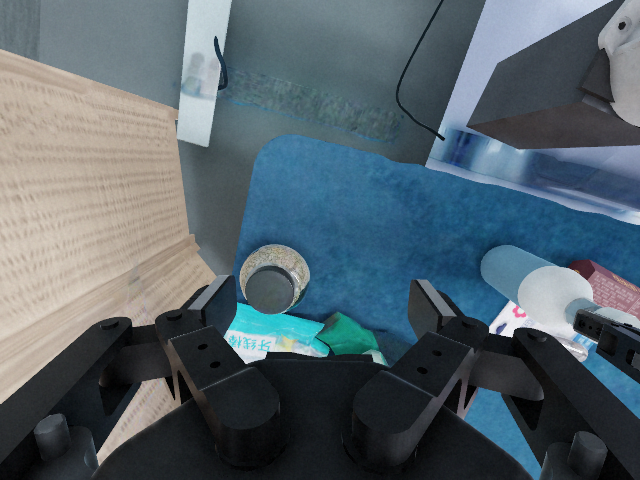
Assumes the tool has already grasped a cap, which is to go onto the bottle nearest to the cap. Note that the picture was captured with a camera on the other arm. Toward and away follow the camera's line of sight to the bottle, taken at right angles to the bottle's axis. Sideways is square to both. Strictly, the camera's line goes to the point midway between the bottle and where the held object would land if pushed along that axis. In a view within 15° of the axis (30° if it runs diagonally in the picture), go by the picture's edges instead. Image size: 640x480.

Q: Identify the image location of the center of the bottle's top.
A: (591, 319)
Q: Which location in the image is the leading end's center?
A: (604, 325)
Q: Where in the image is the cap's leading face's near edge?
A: (589, 316)
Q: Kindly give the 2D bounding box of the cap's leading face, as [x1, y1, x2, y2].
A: [585, 307, 622, 343]
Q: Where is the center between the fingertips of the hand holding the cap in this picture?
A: (605, 325)
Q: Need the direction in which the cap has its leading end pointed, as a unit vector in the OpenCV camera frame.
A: [-0.06, -0.16, 0.98]
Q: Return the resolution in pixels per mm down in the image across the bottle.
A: 1.1
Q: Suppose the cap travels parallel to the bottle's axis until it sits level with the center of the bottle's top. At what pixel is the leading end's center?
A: (594, 319)
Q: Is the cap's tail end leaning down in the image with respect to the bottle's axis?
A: no
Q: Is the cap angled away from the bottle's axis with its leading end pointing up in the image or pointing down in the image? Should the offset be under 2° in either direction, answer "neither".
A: down
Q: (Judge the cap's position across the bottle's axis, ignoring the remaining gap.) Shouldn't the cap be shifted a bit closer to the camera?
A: Yes
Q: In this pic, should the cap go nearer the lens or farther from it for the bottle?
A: Nearer
